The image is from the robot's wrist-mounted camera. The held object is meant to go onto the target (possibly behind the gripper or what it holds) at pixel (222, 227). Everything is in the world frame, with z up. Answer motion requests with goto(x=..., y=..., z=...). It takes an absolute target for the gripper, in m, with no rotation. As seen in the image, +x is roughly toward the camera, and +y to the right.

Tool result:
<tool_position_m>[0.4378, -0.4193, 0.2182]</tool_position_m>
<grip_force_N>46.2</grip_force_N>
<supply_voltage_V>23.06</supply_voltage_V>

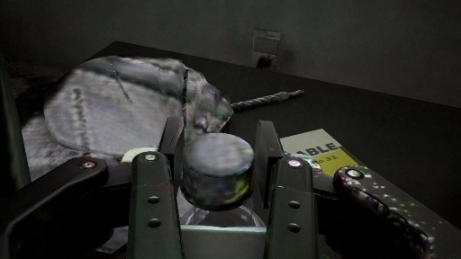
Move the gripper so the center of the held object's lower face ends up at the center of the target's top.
goto(x=0.4443, y=-0.4167, z=0.1983)

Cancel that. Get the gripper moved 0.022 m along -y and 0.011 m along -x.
goto(x=0.4268, y=-0.4413, z=0.2182)
